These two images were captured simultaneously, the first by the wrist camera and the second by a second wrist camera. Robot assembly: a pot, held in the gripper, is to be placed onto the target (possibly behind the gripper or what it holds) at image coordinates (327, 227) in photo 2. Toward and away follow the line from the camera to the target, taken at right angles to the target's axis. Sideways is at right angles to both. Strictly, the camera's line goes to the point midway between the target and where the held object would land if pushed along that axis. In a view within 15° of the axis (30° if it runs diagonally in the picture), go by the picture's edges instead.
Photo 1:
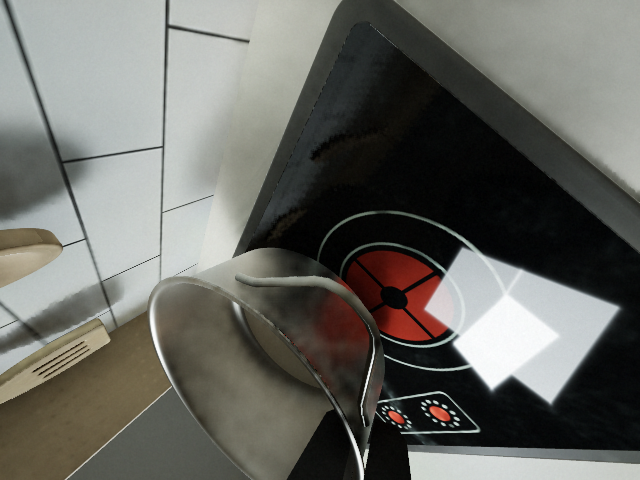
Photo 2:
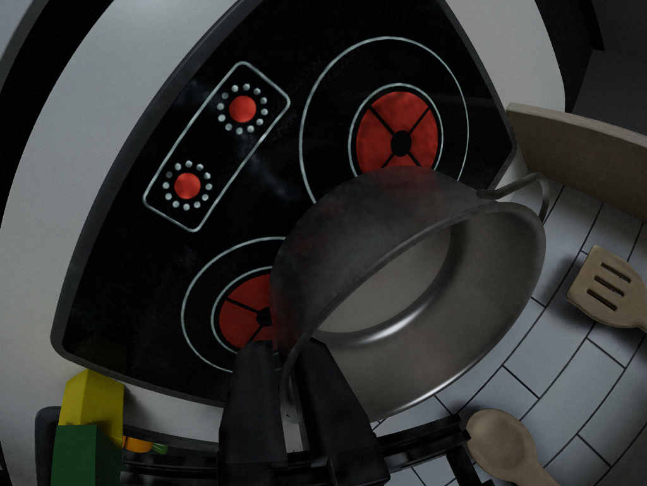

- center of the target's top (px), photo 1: (341,337)
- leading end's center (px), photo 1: (298,327)
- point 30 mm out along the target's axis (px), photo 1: (315,375)
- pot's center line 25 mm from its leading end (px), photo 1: (272,356)
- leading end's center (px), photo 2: (376,267)
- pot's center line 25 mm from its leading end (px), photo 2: (402,302)
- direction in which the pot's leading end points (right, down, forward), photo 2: [-0.33, -0.54, 0.78]
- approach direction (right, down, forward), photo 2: [-0.41, -0.42, 0.81]
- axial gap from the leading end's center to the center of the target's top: 18.1 mm
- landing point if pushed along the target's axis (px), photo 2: (358,251)
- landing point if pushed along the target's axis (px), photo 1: (315,308)
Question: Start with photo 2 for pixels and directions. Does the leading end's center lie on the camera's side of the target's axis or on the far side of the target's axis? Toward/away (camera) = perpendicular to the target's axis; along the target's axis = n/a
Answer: far side
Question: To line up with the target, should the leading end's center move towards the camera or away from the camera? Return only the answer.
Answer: towards
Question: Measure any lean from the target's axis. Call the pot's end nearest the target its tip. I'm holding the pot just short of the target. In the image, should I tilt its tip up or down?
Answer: Down
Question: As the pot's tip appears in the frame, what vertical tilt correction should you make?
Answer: Tip tilted down
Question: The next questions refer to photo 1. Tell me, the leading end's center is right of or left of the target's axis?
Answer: left
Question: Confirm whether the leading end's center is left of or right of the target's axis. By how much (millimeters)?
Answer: 24.7 mm left
